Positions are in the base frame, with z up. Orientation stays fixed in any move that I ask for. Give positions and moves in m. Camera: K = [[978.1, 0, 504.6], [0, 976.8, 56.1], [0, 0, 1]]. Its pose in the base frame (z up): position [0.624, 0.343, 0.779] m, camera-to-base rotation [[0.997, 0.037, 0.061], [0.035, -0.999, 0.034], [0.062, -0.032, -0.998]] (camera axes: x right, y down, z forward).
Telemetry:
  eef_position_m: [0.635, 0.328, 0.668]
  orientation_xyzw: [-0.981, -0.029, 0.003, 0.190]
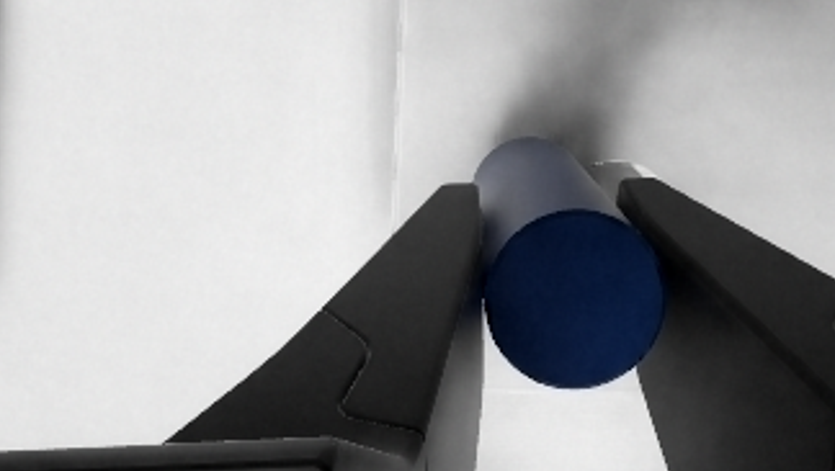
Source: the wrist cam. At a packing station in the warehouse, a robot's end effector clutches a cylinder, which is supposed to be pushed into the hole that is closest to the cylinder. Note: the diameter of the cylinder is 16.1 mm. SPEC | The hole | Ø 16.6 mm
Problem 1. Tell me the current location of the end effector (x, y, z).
[0.635, 0.328, 0.668]
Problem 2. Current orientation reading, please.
[-0.981, -0.029, 0.003, 0.190]
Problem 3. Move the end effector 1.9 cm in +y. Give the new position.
[0.635, 0.347, 0.668]
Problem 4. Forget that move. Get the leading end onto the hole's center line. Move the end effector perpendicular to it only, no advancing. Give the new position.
[0.648, 0.324, 0.668]
